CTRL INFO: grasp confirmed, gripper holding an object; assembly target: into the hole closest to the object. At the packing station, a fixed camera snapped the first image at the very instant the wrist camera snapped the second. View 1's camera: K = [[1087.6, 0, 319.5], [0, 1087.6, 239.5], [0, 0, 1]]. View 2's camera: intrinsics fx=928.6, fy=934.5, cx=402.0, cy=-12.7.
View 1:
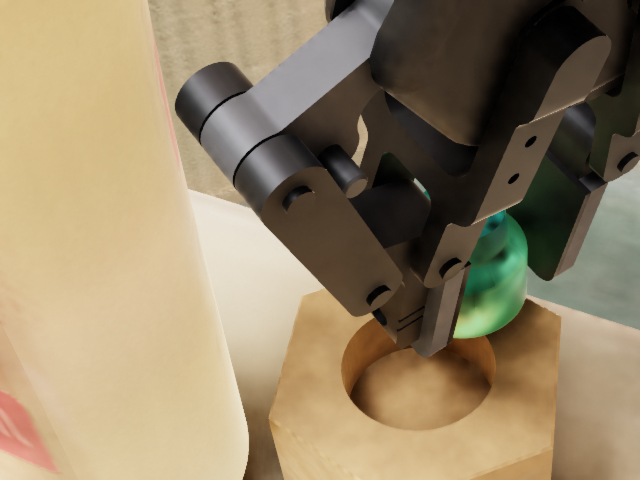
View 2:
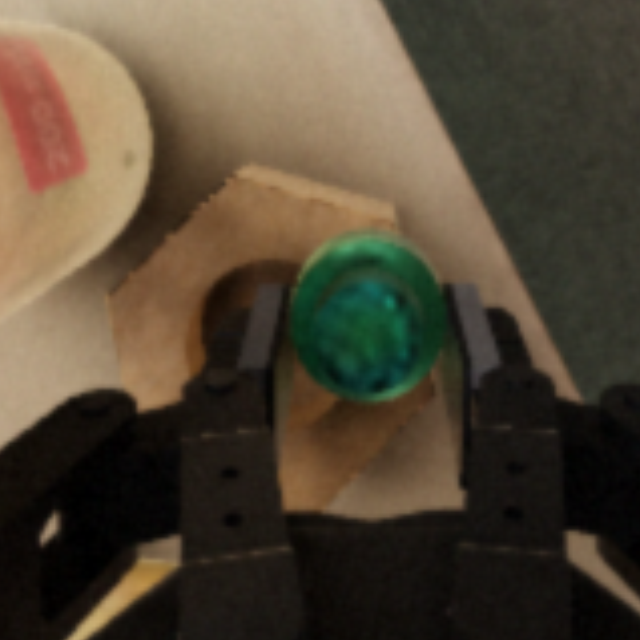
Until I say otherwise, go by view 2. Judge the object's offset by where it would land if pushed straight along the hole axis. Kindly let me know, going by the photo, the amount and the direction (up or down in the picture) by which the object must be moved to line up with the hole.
Down, 9 mm
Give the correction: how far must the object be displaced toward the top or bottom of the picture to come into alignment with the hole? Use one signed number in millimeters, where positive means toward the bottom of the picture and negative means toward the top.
+9 mm
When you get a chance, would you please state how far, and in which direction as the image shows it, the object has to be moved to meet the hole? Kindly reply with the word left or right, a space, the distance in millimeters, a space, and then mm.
left 21 mm
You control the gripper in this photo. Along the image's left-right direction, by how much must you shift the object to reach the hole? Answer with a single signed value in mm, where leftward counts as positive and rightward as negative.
+21 mm
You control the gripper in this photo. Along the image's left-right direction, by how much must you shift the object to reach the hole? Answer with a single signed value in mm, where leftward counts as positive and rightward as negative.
+21 mm
